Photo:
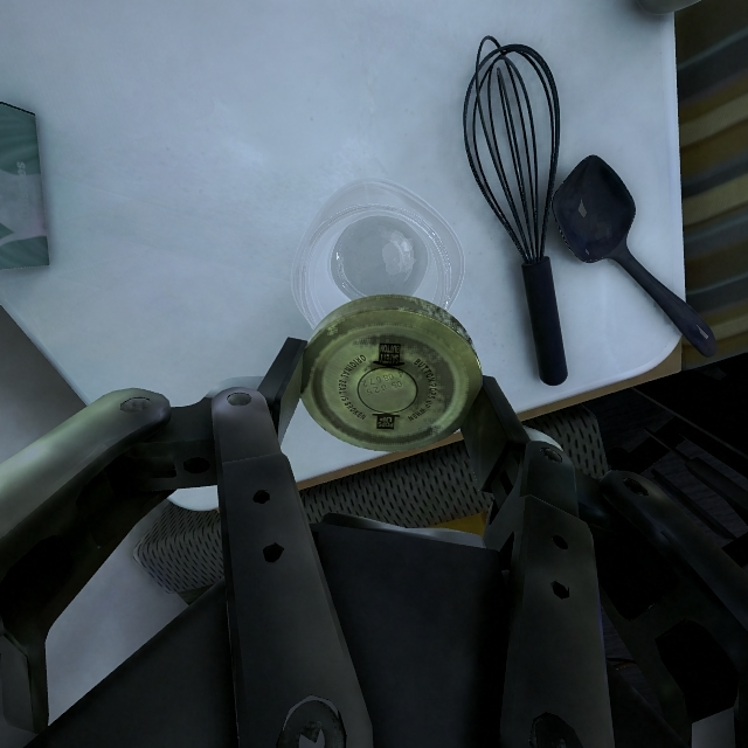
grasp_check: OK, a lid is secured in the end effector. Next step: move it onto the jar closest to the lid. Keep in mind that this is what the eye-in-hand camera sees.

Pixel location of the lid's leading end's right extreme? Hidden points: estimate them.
[475, 377]

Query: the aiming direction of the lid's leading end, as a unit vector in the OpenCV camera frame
[0.06, -0.60, 0.80]

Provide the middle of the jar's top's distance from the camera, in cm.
12.7 cm

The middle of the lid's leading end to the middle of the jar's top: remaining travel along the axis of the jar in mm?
Can't tell exactly when looking along the axis: about 11 to 25 mm. A side view would help.

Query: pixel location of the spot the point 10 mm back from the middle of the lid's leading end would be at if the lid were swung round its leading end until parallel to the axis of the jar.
[389, 385]

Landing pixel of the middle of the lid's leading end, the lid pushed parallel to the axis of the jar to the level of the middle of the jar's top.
[388, 361]

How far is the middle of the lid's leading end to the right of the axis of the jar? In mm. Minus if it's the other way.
6

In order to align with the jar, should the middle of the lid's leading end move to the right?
no

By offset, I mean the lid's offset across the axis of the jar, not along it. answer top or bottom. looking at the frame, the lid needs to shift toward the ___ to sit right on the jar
top

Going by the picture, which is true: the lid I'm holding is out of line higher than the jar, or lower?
lower

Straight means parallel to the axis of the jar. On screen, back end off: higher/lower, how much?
Lower, 14°

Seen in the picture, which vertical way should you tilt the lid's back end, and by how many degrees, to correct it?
Up, 14°
